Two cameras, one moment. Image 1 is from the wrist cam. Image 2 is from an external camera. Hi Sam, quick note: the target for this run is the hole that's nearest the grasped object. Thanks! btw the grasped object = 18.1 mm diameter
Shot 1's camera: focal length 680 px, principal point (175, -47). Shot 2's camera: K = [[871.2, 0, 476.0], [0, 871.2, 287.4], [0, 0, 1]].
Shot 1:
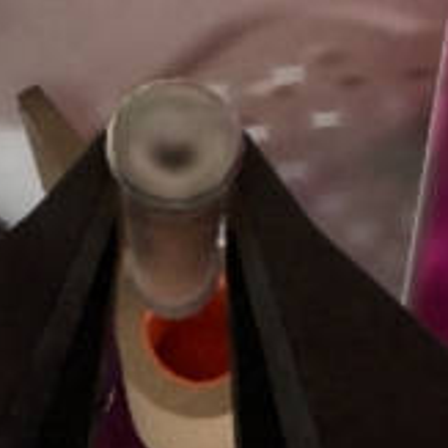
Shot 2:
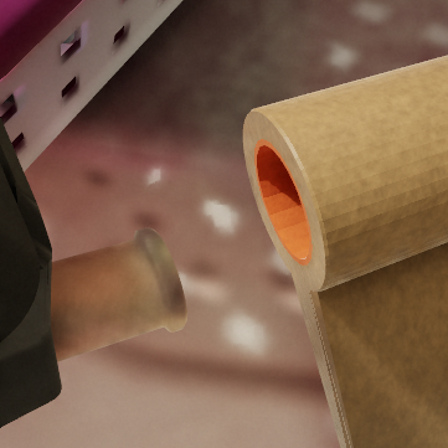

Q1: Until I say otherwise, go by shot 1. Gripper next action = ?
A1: Tilt the grasped object's back end 3.9° away from the camera, pivoting on its leading end. Move the grasped object 5 mm right and 3 mm toward the camera. Then slide it straight in.
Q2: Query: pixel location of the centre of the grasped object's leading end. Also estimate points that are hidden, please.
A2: (173, 265)
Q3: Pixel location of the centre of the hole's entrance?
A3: (198, 322)
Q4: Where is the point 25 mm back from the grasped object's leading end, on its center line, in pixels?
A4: (173, 215)
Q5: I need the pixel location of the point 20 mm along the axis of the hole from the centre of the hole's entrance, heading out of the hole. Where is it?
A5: (200, 287)
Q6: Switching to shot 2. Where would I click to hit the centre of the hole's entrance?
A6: (282, 203)
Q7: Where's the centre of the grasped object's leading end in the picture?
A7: (168, 277)
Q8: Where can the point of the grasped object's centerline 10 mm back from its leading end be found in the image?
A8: (108, 295)
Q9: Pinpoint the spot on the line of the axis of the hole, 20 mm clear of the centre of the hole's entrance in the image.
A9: (174, 239)
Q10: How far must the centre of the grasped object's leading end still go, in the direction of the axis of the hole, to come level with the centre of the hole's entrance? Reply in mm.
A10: 23 mm
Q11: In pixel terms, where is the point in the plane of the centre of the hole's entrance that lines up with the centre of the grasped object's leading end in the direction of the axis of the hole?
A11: (294, 233)
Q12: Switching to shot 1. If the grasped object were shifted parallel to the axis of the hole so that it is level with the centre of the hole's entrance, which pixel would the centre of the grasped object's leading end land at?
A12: (173, 309)
